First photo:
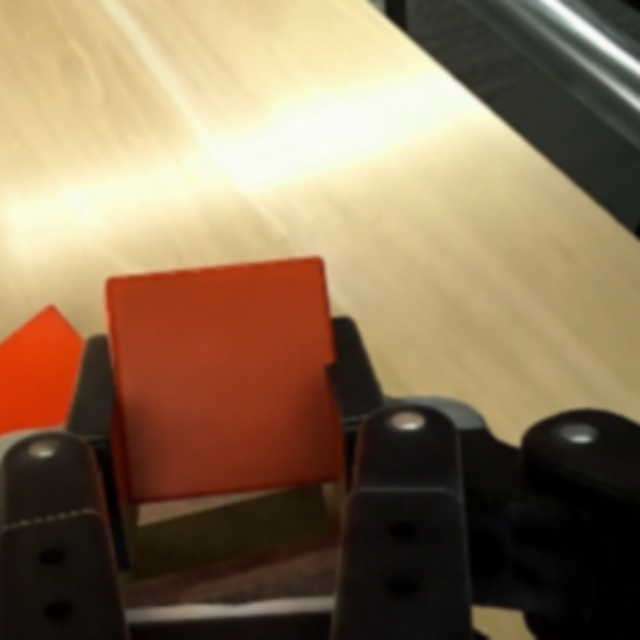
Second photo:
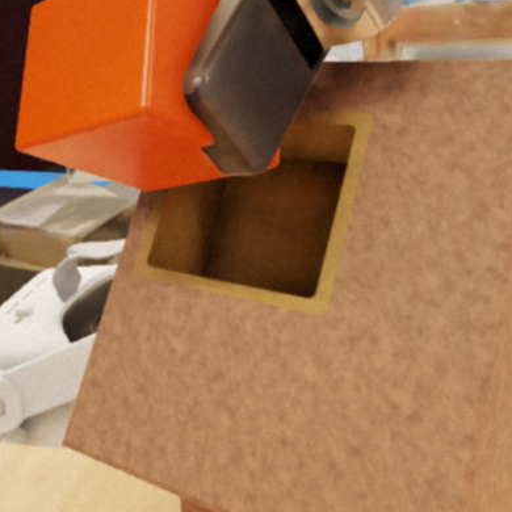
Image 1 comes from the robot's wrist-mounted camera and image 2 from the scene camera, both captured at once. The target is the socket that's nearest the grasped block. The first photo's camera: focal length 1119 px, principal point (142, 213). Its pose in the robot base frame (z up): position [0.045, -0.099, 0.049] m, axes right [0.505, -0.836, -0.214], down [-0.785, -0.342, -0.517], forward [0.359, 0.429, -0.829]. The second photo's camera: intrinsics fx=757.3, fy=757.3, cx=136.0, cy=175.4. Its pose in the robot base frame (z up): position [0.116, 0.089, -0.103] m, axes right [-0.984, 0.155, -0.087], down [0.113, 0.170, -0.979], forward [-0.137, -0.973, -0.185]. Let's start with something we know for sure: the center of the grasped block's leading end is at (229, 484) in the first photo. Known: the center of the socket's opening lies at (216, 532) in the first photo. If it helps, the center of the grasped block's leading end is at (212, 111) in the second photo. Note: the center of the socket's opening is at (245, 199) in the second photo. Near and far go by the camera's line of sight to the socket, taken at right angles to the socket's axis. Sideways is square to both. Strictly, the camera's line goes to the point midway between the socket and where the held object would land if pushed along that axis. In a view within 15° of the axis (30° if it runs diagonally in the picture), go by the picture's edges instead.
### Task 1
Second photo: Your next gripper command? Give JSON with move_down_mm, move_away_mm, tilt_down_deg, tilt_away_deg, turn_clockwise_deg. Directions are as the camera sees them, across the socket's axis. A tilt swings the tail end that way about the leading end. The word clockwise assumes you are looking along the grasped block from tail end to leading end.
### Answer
{"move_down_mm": 9.2, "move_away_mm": -11.1, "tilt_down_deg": -11, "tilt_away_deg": -4, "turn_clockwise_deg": 11}

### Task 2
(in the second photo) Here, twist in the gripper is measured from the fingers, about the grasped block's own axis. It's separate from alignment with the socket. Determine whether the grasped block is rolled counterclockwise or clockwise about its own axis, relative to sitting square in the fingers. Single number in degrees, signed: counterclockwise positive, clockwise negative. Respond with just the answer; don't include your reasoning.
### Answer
8
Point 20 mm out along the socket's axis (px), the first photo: (184, 416)
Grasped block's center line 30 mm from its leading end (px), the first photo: (207, 291)
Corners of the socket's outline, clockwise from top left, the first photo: (122, 530), (320, 481), (331, 535), (95, 592)
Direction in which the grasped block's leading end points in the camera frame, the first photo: [0.11, 0.98, -0.14]
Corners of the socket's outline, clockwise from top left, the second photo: (189, 118), (357, 125), (314, 299), (145, 265)
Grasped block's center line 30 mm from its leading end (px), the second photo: (93, 58)
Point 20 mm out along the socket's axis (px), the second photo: (189, 159)
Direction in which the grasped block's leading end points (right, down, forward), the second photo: [0.72, 0.24, 0.65]
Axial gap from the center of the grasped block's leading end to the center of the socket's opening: 10 mm
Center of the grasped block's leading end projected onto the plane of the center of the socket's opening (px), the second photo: (238, 134)
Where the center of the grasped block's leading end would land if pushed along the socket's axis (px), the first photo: (247, 549)
